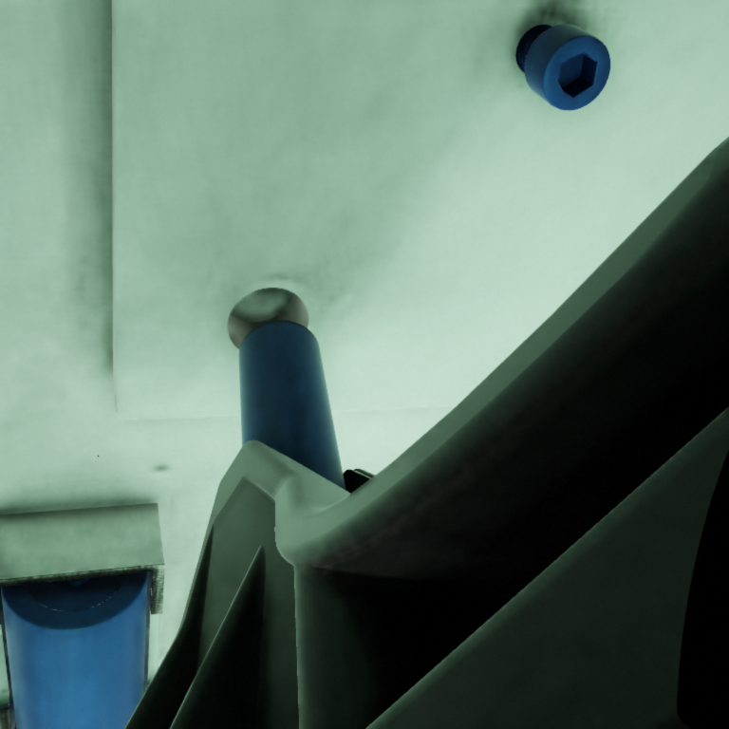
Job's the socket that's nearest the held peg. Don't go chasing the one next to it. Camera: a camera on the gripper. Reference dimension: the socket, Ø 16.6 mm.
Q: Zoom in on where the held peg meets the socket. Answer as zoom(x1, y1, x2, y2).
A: zoom(150, 240, 400, 490)
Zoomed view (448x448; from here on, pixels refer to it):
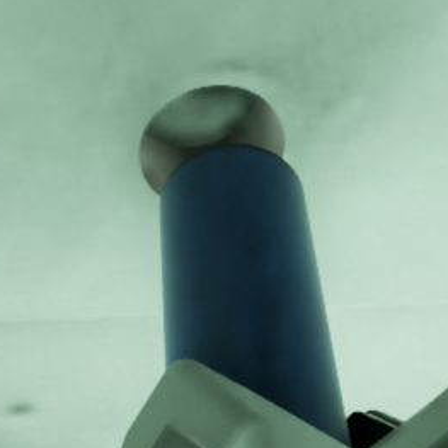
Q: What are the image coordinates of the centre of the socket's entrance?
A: [213, 149]
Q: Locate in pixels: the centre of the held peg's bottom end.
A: [232, 203]
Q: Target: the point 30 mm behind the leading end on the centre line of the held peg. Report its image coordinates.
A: [251, 378]
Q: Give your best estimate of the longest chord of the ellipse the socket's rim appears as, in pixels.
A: 146 px
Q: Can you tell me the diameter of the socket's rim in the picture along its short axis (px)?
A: 120 px
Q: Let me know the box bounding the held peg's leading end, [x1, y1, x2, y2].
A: [159, 141, 304, 262]
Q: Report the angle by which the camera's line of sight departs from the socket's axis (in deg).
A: 35°
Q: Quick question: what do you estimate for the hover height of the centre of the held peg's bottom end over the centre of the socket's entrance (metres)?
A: 0.0099 m
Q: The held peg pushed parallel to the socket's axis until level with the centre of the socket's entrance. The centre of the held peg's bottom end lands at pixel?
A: [215, 154]
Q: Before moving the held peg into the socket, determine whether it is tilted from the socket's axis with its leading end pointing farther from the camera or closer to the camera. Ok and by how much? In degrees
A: farther, 4°
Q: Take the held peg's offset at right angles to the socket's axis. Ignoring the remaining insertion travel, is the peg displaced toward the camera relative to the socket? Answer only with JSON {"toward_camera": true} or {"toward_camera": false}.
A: {"toward_camera": false}
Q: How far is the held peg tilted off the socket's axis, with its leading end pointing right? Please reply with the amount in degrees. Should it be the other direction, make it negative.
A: 7
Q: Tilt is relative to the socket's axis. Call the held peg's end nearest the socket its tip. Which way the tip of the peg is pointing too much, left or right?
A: It points too much to the right.
